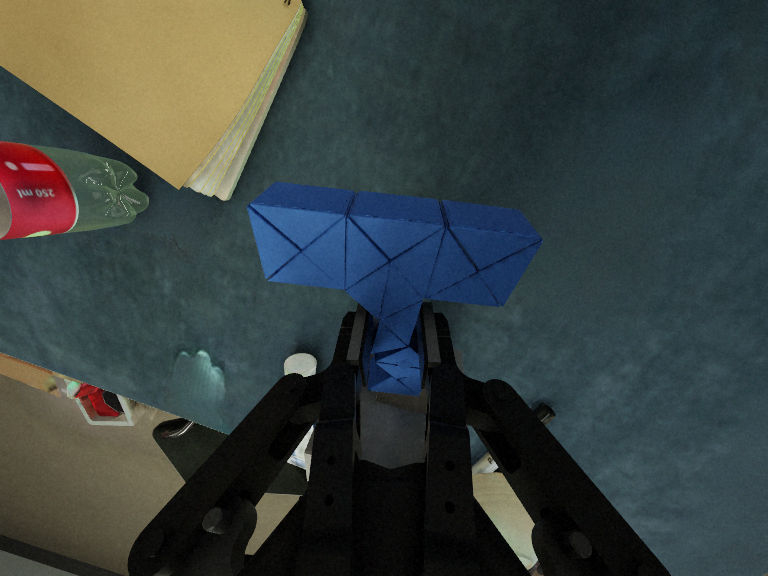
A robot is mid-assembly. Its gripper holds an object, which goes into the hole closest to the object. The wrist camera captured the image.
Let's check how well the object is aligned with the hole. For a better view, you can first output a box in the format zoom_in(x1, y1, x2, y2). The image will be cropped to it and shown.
zoom_in(200, 140, 530, 470)
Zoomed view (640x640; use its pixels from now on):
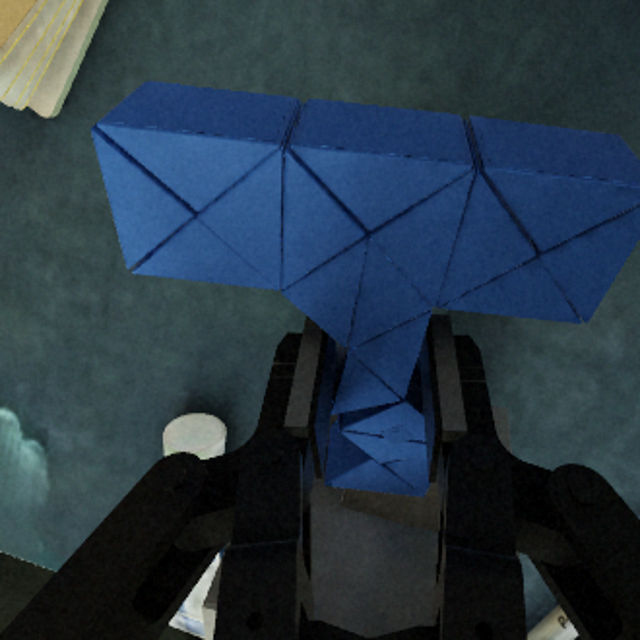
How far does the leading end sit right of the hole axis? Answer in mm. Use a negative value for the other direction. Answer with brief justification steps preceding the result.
Leading end at (379, 432), hole at (408, 456)
Gap along the axis ≈ 6.6 mm
Pushed straight in, it lands at (376, 443)
Its miss has a component of 34.4 px left
Scale that way ≈ 2.77 px/mm
Offset = 34.4 / 2.77 = 12.4 mm
Answer: -12.4
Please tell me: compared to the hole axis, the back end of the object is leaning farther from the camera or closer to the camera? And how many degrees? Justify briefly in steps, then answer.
If it were straight, the object would be seen about 39° from end-on
It's seen about 33° from end-on
Its back end leans 39 - 33 = 6° closer to the camera, so its leading end points farther from the camera
Answer: closer, 6°
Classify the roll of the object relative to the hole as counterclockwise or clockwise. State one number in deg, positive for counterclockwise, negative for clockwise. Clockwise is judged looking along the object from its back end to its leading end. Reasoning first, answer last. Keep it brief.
Across its leading end, its midline runs from (334, 427) to (423, 436)
Matched to the hole, that would run from (335, 422) to (423, 442)
So it's rolled about 8° counterclockwise
Answer: 8
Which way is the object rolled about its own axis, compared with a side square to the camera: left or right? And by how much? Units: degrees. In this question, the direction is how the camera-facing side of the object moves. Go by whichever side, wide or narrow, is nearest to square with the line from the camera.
right, 10°
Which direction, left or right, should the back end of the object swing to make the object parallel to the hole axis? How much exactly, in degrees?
right, 1°
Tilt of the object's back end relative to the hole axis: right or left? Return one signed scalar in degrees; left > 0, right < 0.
1
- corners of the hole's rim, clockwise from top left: (366, 392), (463, 415), (462, 538), (339, 507)
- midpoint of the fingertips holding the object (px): (377, 353)
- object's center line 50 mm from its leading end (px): (400, 337)
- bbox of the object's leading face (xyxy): [328, 376, 426, 499]
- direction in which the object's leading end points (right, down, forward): [-0.09, 0.75, 0.66]
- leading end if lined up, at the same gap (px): (412, 445)
